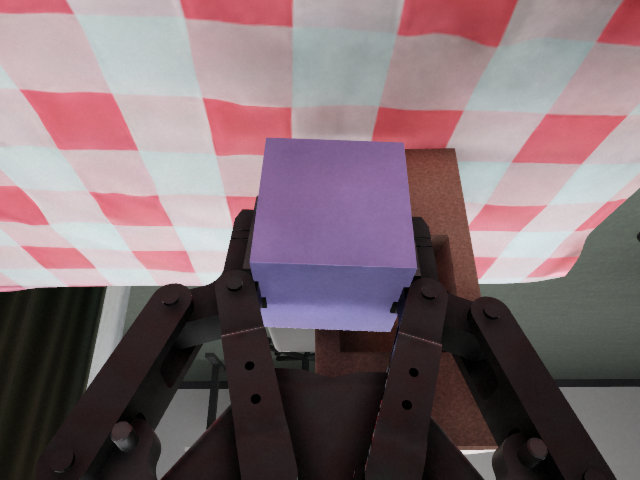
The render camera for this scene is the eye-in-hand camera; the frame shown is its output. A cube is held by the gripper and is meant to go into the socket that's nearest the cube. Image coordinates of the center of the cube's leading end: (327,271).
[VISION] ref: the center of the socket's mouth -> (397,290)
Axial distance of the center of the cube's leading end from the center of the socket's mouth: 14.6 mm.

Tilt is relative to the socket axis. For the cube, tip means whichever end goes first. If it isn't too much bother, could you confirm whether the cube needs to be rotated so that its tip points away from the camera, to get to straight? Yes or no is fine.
Yes

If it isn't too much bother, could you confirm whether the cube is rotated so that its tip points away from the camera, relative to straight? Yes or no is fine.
No

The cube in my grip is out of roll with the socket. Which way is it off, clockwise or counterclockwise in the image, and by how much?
Clockwise, by 2.0°.

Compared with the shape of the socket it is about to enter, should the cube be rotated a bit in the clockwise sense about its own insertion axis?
No

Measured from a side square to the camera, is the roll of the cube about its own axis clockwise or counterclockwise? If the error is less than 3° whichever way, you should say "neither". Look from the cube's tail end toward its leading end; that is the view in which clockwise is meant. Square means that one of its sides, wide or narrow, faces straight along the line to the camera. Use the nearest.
counterclockwise
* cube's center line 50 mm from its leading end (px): (334,198)
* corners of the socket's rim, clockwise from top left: (336,234), (448,234), (466,352), (339,352)
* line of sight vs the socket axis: 23.0°
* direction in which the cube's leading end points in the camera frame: [-0.03, 0.55, 0.84]
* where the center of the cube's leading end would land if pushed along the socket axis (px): (326,284)
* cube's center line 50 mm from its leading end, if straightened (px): (331,211)
